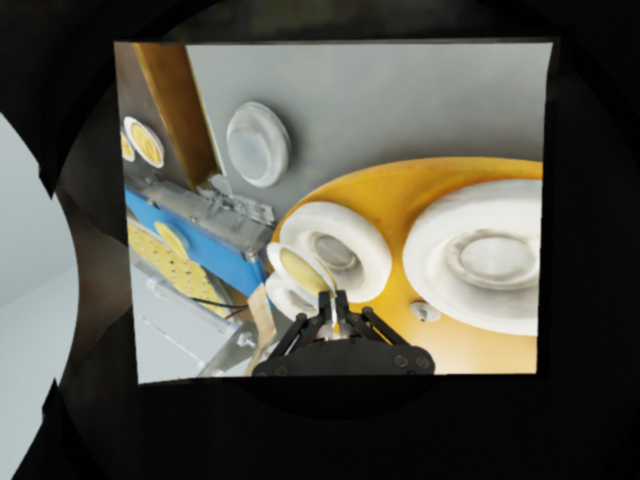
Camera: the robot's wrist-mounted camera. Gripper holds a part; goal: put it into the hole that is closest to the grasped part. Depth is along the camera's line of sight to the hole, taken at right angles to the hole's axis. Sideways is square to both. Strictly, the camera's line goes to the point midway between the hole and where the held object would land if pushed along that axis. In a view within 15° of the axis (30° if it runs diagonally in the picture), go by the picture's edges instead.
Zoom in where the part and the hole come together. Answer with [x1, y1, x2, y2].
[250, 190, 410, 350]
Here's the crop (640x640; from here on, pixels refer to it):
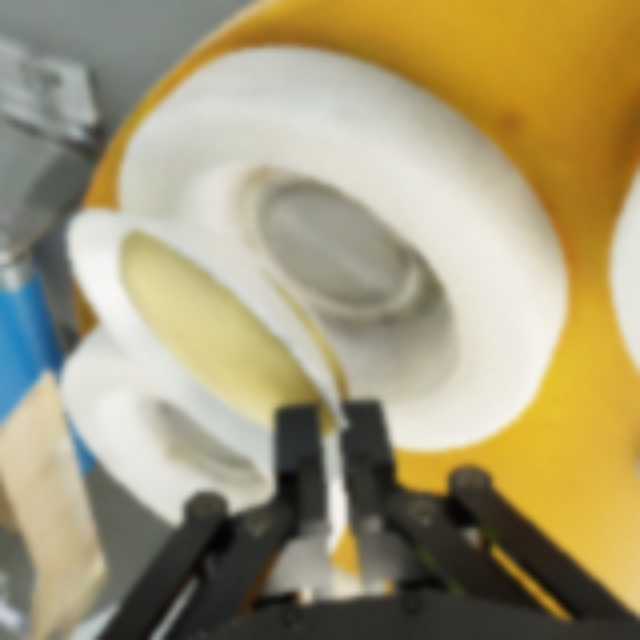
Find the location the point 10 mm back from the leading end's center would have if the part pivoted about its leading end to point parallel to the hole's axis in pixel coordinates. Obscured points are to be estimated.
[219, 340]
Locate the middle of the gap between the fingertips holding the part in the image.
[327, 408]
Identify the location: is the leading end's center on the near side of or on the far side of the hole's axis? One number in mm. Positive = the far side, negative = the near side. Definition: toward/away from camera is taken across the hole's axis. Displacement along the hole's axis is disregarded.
-1.6
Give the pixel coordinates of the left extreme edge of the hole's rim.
[182, 199]
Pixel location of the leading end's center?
[245, 307]
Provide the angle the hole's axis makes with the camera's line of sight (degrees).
54.7°
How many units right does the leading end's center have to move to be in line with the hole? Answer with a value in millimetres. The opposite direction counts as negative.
9.5
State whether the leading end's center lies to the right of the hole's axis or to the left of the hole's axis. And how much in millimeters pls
left, 9.5 mm
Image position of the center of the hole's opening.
[309, 294]
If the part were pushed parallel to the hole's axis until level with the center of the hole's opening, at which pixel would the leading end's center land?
[277, 265]
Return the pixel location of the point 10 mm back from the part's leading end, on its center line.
[214, 340]
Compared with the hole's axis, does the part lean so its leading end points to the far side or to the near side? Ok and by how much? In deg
near side, 9.1°
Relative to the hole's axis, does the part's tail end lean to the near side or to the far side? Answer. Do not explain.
far side
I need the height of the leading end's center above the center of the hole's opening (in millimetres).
13.6 mm
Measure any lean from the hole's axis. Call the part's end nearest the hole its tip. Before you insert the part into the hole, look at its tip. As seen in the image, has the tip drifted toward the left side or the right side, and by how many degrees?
The right side, 5.2 degrees
